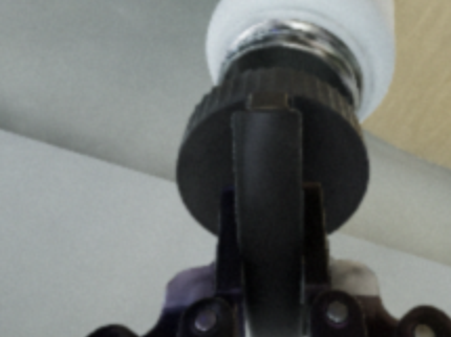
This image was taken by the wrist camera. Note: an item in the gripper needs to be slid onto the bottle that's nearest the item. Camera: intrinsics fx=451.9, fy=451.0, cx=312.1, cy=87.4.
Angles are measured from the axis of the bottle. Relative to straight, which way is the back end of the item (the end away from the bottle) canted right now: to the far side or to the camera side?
Camera side
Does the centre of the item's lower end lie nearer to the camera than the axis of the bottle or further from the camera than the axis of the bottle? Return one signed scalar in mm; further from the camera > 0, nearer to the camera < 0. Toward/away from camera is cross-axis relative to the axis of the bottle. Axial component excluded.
+9
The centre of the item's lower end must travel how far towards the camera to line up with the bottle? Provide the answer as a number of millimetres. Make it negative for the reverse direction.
+9
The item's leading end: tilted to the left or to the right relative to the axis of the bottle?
Left
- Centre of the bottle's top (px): (284, 105)
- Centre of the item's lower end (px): (274, 147)
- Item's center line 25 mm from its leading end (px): (274, 187)
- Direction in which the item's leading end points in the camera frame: [-0.07, -0.44, 0.90]
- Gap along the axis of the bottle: 16 mm
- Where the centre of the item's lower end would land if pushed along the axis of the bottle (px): (282, 122)
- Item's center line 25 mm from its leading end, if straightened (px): (260, 194)
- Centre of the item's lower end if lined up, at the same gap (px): (276, 129)
